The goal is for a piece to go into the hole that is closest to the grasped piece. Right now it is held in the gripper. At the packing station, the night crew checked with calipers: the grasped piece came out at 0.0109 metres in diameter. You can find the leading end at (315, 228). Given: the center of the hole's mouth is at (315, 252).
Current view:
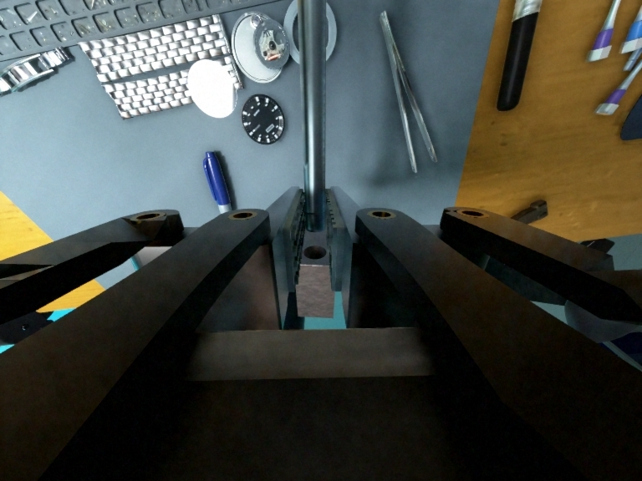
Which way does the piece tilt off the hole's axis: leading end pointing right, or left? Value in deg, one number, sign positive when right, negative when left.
0
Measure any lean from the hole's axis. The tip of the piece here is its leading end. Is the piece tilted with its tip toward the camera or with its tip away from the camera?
It's tilted 9° with its tip toward the camera.
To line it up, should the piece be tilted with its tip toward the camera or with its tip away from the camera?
Tilt it 9° with its tip away from the camera.
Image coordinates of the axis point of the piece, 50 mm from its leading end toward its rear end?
(313, 127)
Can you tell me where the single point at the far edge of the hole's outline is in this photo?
(314, 245)
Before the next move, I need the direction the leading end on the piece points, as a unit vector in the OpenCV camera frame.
[0.00, 0.91, 0.41]
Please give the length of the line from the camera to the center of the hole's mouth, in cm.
12.2 cm
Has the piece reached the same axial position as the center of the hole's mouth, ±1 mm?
No
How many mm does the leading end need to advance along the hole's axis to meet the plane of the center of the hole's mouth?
16.3 mm
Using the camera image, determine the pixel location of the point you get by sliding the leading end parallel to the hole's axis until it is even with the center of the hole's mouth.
(315, 252)
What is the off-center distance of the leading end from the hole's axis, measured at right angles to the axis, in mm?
0.4 mm
